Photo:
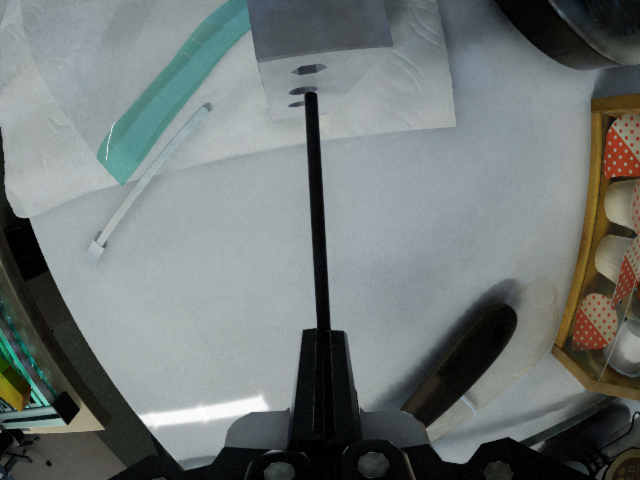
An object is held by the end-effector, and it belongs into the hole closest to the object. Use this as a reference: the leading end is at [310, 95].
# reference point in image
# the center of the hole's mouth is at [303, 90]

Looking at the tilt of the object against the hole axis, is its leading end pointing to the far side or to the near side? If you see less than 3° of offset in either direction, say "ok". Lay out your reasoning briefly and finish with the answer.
If it were straight, the object would be seen about 79° from end-on
It's seen about 66° from end-on
Its rear end leans 79 - 66 = 13° to the near side, so its leading end points to the far side
=> Far side
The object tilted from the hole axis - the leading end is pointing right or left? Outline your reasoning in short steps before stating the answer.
Leading end at [310, 95]
50 mm back along its center line: [321, 283]
If it were straight, that would be at [341, 270]
The difference has a component of 21.1 px left
At about 3.66 px/mm, that's 21.1 / 3.66 = 5.8 mm
Its rear end leans asin(5.8 / 50) = 7° that way, so its leading end points right
=> Right
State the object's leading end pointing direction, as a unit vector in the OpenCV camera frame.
[-0.06, -1.00, -0.02]
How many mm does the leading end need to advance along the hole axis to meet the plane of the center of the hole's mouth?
1.7 mm
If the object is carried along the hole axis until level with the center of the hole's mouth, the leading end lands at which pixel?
[309, 89]
